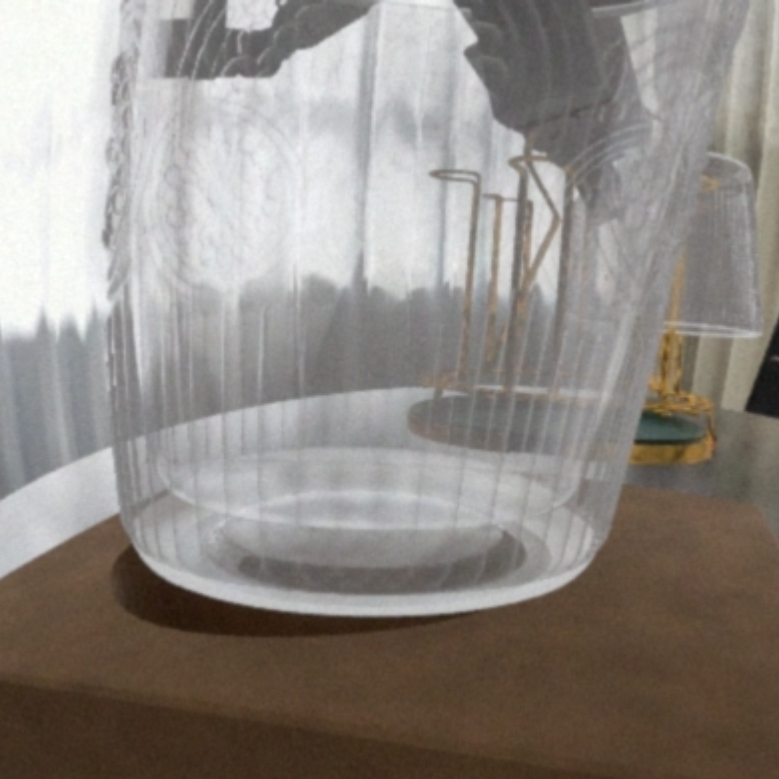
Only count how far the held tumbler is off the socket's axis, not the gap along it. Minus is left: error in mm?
4 mm
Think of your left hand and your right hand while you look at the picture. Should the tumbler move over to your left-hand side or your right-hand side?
It should move over to the left-hand side.
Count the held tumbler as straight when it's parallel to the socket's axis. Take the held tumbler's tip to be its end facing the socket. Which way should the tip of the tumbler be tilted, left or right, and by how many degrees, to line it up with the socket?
Right, 4.8 degrees
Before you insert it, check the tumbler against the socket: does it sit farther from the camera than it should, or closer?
Closer
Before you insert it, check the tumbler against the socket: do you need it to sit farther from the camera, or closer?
Farther
